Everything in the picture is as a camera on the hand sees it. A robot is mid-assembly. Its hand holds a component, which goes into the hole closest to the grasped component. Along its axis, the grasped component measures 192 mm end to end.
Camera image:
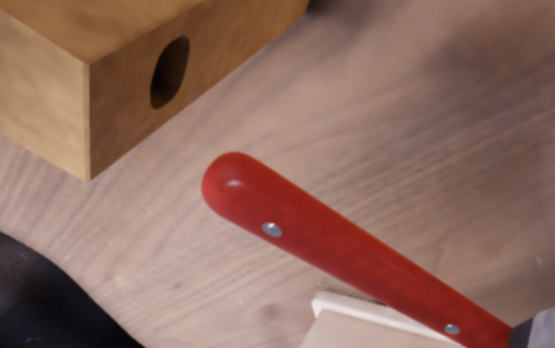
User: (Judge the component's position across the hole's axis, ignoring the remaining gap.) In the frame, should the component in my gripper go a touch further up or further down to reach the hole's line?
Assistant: up
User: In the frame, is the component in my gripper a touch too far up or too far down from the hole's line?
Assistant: down
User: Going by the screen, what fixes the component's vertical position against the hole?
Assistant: Bring it higher
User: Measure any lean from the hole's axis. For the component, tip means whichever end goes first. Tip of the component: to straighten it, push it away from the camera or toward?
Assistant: Away
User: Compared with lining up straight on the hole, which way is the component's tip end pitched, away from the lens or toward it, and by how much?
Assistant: Toward the lens, 4°
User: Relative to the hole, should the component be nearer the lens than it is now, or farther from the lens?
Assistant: Farther
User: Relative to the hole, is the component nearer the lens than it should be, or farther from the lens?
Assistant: Nearer
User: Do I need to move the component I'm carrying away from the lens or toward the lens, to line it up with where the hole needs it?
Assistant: I need to move it away from the lens.
